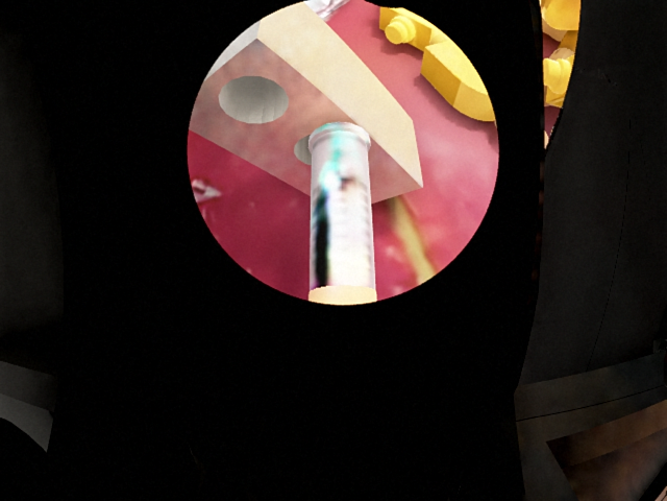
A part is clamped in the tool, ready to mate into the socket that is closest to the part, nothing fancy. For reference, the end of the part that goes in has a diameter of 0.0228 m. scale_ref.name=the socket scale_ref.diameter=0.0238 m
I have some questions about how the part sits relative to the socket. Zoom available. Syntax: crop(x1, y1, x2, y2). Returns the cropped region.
crop(210, 50, 490, 330)
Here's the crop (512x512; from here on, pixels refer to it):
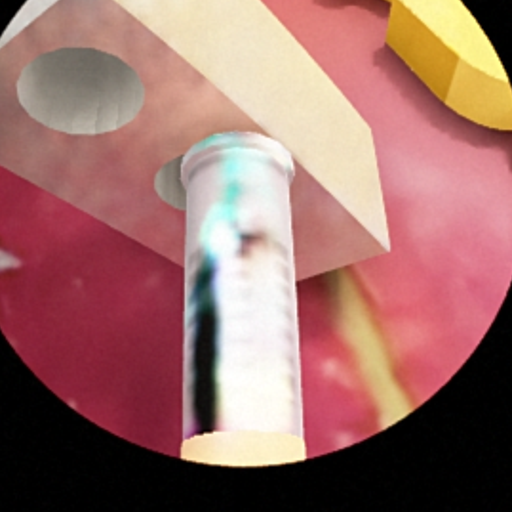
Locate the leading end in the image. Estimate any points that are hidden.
(236, 164)
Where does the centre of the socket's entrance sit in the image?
(208, 184)
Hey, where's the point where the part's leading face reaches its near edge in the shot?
(237, 127)
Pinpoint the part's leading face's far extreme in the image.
(236, 196)
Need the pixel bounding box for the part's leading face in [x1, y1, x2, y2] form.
[180, 128, 293, 196]
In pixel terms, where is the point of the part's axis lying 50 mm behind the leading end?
(242, 398)
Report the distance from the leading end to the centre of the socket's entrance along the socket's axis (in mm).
2 mm
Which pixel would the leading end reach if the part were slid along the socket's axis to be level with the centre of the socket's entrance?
(236, 155)
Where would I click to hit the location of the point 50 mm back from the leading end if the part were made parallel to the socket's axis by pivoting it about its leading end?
(243, 398)
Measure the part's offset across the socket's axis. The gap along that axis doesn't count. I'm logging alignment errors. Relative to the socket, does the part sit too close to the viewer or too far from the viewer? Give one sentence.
It sits too close to the viewer.
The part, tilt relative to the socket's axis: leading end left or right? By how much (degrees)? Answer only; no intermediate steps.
0°
